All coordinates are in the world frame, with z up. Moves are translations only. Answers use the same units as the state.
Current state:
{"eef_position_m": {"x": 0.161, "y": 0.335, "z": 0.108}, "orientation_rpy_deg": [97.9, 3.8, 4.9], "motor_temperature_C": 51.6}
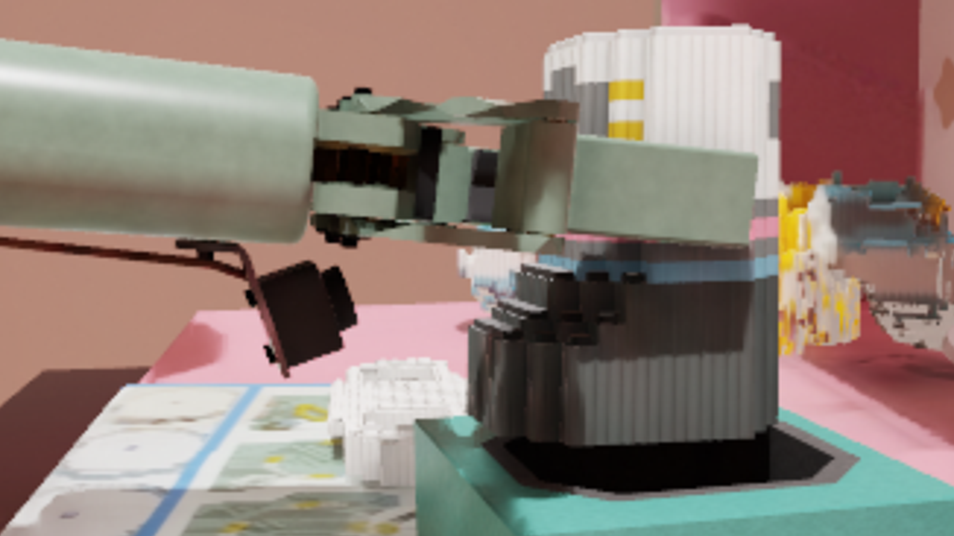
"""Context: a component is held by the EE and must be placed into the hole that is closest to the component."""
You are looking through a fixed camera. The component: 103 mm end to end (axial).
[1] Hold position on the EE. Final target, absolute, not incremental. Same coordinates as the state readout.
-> {"x": 0.161, "y": 0.335, "z": 0.108}
